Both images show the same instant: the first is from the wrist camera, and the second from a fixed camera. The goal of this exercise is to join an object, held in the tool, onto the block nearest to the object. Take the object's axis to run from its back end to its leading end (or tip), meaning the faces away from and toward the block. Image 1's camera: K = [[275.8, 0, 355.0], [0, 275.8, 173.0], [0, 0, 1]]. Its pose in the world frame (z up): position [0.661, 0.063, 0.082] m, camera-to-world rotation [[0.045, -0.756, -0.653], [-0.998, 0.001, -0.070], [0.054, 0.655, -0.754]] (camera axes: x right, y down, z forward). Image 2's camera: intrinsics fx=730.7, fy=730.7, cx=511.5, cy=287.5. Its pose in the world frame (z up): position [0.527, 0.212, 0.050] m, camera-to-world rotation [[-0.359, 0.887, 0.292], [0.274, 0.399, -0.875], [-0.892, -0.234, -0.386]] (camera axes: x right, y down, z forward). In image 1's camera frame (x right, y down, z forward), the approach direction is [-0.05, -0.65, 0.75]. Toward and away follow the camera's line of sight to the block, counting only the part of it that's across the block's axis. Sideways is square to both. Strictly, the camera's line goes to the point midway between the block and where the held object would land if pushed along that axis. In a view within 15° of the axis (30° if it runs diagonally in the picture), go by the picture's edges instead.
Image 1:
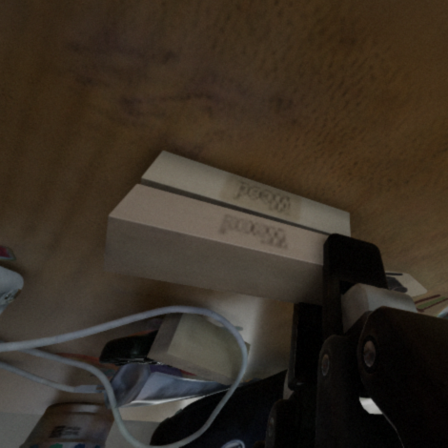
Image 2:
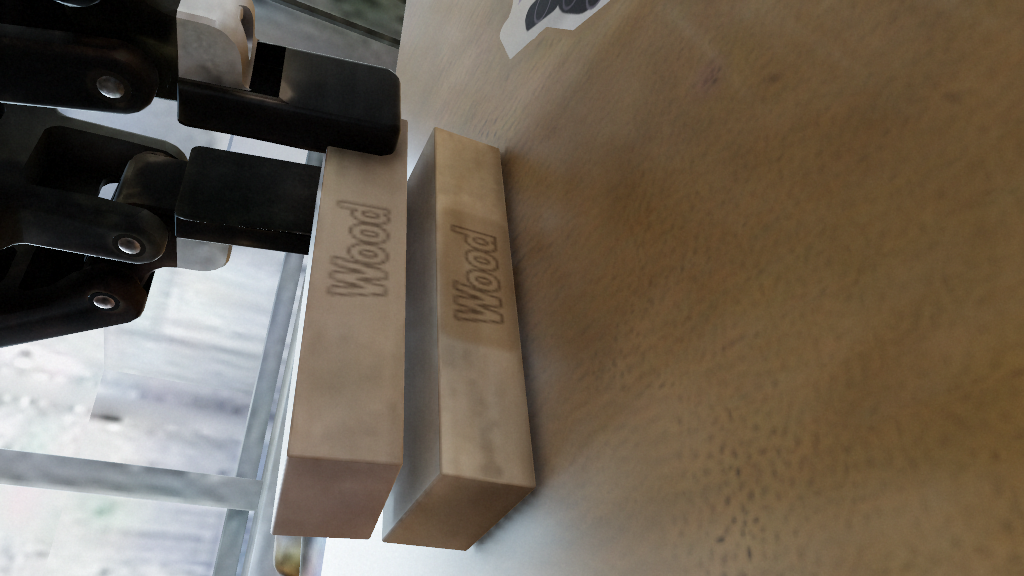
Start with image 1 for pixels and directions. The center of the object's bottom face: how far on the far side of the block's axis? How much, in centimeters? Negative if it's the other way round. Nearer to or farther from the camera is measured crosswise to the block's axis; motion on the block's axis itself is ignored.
0.0

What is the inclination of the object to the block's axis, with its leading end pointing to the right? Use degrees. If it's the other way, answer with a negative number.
-1

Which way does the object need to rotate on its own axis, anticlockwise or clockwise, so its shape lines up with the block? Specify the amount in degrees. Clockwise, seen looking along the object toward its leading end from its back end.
clockwise, 1 deg

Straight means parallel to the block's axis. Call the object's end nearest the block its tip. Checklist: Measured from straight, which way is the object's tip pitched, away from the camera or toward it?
The tip is pitched 8° away from the camera.
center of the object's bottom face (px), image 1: [249, 238]
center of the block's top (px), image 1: [250, 231]
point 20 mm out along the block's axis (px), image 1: [236, 281]
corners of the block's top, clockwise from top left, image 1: [139, 176], [352, 239], [325, 268], [134, 223]
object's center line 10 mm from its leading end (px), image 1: [243, 260]
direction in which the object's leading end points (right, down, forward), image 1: [-0.12, -0.56, 0.82]
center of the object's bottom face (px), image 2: [391, 303]
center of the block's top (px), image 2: [410, 308]
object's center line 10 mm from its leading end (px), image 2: [333, 294]
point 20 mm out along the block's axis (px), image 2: [296, 281]
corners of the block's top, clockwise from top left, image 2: [434, 122], [442, 474], [379, 546], [392, 209]
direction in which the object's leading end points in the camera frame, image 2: [0.95, 0.15, 0.29]
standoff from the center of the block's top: 0.3 cm
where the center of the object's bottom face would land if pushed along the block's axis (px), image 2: [410, 307]
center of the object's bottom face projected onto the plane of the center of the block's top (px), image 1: [251, 231]
